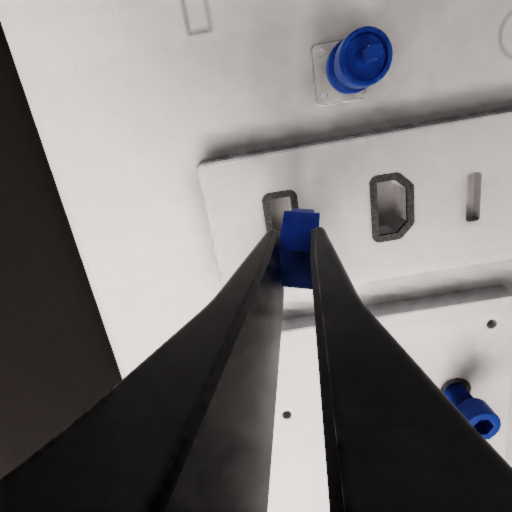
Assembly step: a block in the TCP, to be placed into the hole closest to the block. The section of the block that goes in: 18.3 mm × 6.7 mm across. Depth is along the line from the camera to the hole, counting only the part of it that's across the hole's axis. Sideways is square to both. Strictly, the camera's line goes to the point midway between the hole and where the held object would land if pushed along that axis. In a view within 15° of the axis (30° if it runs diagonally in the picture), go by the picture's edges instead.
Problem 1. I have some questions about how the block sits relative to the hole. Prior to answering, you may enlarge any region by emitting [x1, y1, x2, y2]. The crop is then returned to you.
[250, 170, 380, 300]
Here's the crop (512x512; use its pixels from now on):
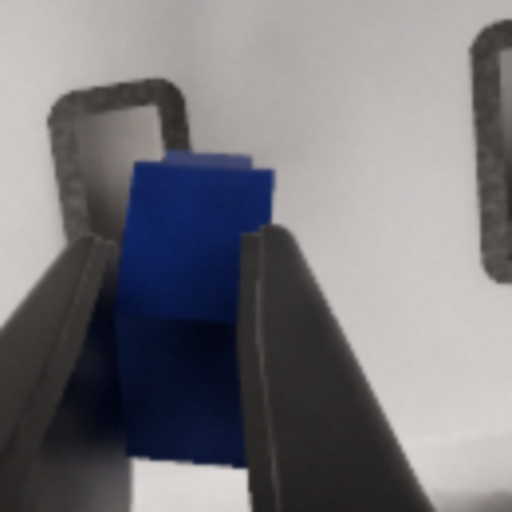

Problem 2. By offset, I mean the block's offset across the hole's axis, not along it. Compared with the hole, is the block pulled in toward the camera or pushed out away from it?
Pushed out

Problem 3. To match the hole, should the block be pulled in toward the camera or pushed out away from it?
Pulled in

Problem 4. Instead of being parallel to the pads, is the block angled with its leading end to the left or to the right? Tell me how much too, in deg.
0 degrees

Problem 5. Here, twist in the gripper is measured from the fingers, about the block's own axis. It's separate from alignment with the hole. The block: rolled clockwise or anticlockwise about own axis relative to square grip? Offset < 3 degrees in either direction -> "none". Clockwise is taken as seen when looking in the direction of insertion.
Clockwise

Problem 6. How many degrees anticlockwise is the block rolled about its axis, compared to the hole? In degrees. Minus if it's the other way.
-11

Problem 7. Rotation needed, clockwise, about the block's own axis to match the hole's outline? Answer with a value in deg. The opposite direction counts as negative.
-11

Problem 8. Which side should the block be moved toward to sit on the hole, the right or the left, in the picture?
left

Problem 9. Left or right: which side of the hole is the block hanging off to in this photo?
right

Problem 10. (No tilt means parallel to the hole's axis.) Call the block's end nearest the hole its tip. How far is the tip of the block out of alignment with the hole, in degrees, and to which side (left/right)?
10 degrees, right

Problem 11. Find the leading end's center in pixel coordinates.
(200, 266)

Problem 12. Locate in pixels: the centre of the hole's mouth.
(131, 220)

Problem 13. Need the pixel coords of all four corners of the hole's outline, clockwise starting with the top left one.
(72, 116), (159, 102), (187, 318), (104, 331)

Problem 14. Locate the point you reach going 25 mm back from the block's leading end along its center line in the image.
(182, 386)

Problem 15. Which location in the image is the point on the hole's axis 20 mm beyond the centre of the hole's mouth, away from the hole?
(156, 287)

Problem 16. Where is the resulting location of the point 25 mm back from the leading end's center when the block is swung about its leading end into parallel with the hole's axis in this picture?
(255, 379)
